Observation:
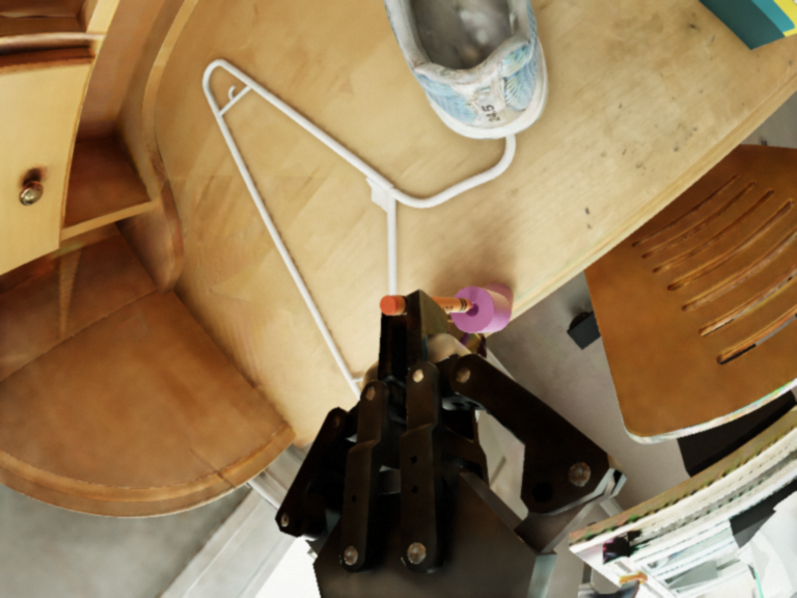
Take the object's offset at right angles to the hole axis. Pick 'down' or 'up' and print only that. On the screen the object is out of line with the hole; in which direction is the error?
up
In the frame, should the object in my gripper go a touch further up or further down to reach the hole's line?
down
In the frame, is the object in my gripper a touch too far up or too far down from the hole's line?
up
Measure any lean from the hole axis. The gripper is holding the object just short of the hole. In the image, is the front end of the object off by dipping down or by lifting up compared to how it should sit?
up
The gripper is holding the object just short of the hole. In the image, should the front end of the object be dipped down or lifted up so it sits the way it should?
down
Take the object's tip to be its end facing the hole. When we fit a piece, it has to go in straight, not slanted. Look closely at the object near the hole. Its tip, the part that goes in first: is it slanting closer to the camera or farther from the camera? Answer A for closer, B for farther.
A
